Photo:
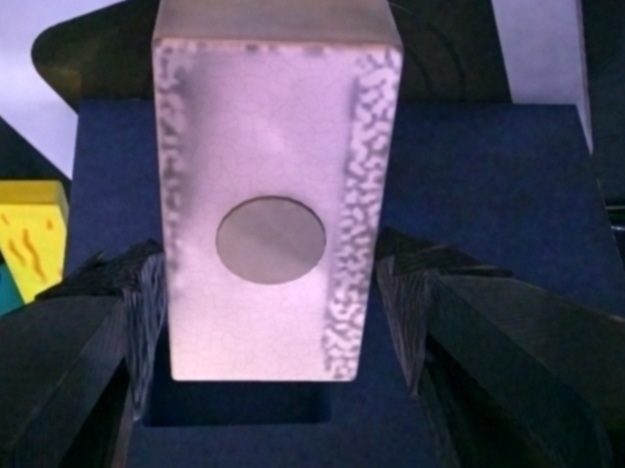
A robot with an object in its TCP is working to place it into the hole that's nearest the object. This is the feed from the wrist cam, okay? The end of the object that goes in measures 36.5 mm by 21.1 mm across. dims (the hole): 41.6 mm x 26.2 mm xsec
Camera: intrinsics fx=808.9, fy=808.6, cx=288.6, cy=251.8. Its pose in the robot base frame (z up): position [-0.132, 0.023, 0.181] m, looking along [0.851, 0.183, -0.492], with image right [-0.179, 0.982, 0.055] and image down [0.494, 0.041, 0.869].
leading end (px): [263, 344]
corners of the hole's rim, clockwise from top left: [146, 317], [323, 315], [332, 422], [141, 427]
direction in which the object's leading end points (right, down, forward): [-0.05, 0.78, 0.62]

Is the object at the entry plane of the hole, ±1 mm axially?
no
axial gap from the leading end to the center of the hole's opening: 18 mm
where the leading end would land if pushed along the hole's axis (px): [259, 376]

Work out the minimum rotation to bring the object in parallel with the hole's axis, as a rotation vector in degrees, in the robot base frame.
[-2, 22, 0]

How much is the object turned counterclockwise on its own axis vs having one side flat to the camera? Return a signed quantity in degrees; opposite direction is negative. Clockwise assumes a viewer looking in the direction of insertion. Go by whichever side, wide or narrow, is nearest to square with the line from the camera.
3

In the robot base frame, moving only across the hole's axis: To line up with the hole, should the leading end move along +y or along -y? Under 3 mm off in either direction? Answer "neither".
-y

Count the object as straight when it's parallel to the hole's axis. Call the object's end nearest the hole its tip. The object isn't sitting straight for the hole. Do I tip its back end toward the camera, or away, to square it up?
Toward

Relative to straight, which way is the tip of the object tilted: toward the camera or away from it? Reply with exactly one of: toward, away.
toward

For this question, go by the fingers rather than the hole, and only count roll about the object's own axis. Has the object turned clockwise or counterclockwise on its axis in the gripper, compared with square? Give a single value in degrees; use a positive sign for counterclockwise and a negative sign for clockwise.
-1

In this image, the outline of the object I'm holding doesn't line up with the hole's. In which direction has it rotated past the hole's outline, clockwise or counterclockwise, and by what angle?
Clockwise, 2°.

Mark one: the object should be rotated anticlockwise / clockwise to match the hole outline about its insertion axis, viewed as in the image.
anticlockwise

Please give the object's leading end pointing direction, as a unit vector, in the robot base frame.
[0.92, 0.10, 0.37]

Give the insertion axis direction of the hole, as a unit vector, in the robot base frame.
[0.99, 0.11, 0.00]

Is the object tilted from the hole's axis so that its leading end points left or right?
right

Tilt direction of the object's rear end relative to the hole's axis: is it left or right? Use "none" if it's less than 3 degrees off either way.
none
